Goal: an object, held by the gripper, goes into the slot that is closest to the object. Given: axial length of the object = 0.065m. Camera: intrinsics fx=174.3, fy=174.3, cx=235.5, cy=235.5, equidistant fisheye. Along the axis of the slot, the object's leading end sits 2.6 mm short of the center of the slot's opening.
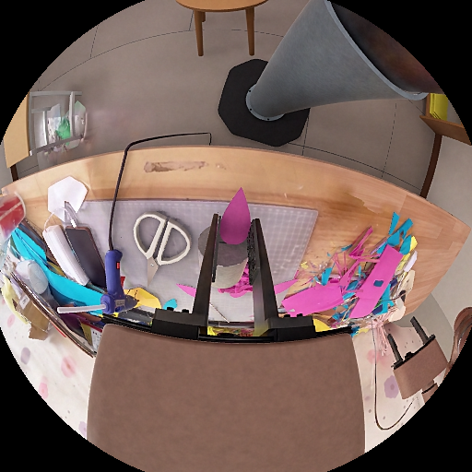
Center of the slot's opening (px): (224, 242)
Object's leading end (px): (232, 244)
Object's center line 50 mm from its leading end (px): (238, 203)
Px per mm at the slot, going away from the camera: 0.8
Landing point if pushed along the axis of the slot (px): (232, 245)
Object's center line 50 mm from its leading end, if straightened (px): (240, 204)
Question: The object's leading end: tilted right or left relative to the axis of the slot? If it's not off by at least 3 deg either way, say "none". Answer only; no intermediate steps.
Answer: none
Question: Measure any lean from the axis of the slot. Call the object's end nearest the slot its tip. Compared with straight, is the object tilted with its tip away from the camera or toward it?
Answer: It's tilted with its tip toward the camera.
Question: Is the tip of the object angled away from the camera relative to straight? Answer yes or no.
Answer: no
